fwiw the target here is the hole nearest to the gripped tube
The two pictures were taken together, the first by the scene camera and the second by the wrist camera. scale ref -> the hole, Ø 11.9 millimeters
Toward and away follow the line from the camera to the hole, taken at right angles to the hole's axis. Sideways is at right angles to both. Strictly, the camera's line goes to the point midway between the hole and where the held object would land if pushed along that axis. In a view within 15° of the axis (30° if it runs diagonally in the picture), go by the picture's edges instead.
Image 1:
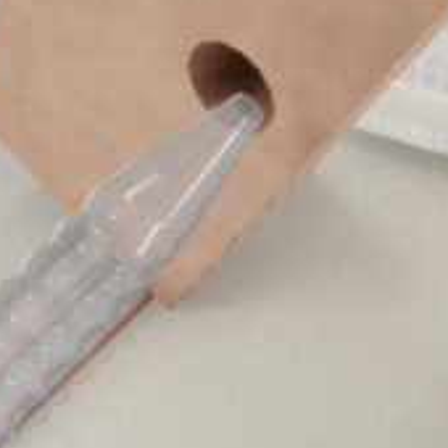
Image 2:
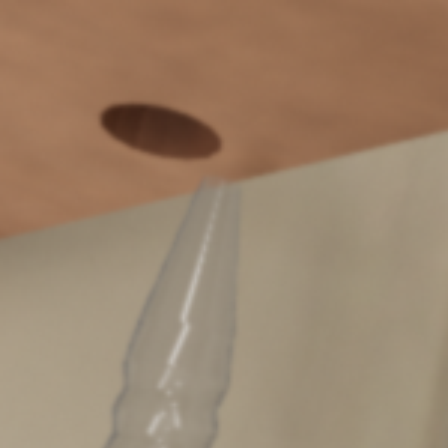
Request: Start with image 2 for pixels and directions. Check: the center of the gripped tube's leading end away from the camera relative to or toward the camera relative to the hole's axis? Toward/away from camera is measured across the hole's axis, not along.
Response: Toward
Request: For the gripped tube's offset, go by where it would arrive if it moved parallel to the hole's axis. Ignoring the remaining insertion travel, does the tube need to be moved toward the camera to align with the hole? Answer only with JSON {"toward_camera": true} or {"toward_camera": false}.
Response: {"toward_camera": false}
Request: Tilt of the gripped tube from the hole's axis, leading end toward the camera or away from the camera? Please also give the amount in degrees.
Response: 5° toward
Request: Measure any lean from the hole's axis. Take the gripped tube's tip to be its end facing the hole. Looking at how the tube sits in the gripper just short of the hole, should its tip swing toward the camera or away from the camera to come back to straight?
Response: Its tip should swing 5° away from the camera.
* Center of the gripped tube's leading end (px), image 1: (248, 107)
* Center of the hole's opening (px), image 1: (230, 88)
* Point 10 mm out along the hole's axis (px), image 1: (170, 139)
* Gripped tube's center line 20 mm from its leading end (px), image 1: (116, 242)
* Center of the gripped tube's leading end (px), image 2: (221, 183)
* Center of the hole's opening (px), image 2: (160, 132)
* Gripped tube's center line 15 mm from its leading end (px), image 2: (184, 343)
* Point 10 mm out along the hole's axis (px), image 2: (135, 230)
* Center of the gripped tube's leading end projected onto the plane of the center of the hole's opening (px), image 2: (232, 136)
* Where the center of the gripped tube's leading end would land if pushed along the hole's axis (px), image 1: (276, 82)
